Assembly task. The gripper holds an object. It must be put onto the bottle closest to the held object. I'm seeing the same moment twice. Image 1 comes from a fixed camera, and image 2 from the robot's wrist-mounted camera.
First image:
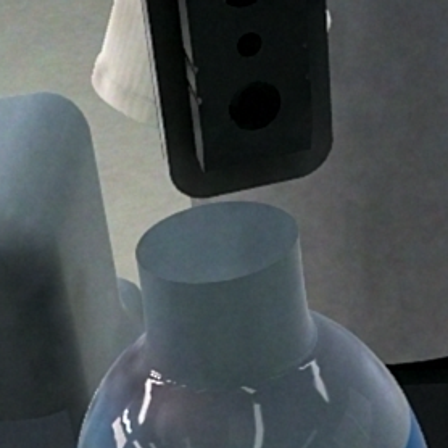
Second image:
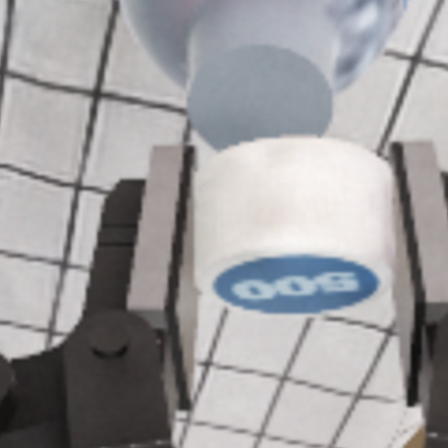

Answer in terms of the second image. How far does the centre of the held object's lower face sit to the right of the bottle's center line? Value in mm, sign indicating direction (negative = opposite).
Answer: 5.3
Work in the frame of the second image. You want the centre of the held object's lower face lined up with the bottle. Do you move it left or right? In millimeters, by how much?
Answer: 5.3 mm left
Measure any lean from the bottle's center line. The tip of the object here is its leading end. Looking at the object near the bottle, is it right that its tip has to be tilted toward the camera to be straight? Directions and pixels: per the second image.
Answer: No
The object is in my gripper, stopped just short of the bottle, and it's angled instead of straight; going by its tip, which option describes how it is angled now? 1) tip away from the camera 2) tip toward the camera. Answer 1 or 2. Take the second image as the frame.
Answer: 2
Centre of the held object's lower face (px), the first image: [193, 102]
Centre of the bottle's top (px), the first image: [215, 240]
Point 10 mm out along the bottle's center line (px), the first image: [208, 182]
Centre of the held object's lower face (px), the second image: [293, 183]
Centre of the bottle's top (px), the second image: [260, 106]
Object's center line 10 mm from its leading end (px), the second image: [294, 242]
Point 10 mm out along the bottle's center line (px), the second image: [259, 142]
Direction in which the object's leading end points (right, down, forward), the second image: [-0.05, -0.86, 0.51]
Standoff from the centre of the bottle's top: 20.6 mm
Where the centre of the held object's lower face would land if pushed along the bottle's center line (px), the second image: [291, 105]
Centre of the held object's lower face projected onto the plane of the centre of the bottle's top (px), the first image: [208, 224]
